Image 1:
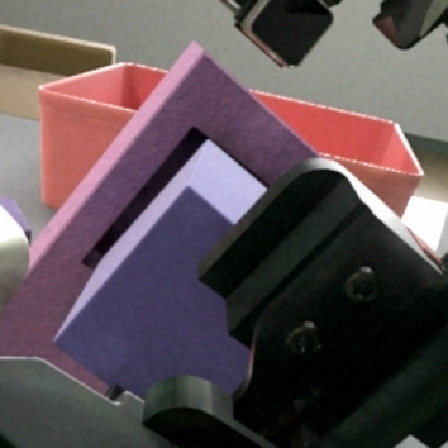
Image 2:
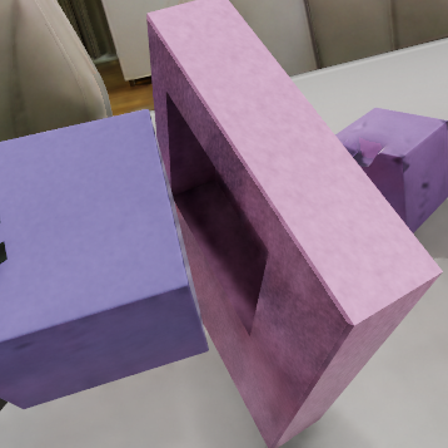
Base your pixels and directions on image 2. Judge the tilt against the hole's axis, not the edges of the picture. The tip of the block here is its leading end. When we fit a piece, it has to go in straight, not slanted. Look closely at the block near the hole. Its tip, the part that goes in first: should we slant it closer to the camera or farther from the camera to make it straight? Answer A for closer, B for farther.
B

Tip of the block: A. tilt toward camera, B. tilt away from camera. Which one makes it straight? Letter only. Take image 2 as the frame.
B

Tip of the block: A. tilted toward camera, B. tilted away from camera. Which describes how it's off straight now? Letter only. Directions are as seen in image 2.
A

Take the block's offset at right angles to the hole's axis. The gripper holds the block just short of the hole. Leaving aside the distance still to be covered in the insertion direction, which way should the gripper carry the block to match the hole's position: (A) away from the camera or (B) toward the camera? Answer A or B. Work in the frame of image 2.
A

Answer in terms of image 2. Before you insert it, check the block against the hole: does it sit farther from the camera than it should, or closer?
Closer

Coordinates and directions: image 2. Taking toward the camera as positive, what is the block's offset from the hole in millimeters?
2.8 mm

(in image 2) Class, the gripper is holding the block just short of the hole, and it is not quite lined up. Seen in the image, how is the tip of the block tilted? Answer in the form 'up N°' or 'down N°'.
down 9°
